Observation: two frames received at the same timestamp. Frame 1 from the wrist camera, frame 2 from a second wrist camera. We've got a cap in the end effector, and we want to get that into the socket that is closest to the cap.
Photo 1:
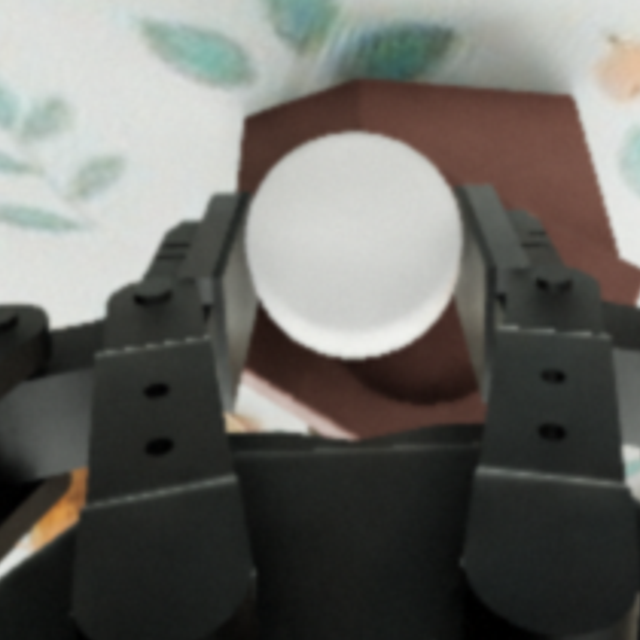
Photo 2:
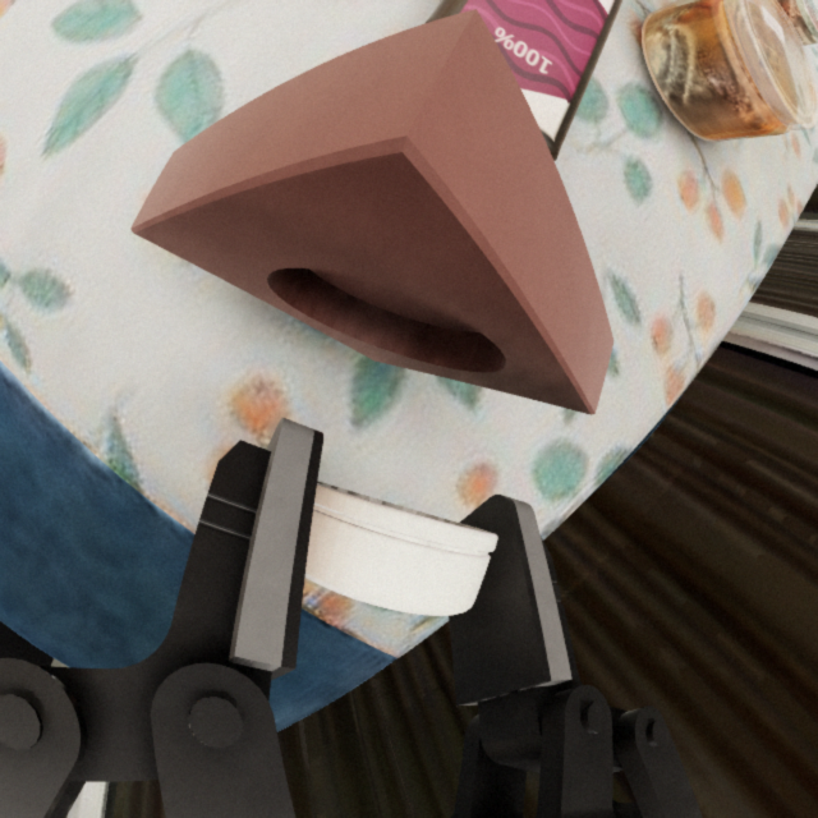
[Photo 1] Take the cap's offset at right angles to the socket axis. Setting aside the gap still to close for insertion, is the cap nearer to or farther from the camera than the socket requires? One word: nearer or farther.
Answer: nearer
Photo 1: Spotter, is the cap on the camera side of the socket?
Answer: Yes
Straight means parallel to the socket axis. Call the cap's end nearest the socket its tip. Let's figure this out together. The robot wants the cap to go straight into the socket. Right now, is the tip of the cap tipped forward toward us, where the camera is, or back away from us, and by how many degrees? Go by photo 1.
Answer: Back away from us, 9 degrees.
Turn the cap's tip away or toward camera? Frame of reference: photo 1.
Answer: toward
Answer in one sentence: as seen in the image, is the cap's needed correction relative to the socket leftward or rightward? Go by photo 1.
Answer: Its needed correction is rightward.
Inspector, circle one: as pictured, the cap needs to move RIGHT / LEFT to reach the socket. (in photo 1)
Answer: Right
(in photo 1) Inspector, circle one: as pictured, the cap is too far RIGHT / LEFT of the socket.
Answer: Left
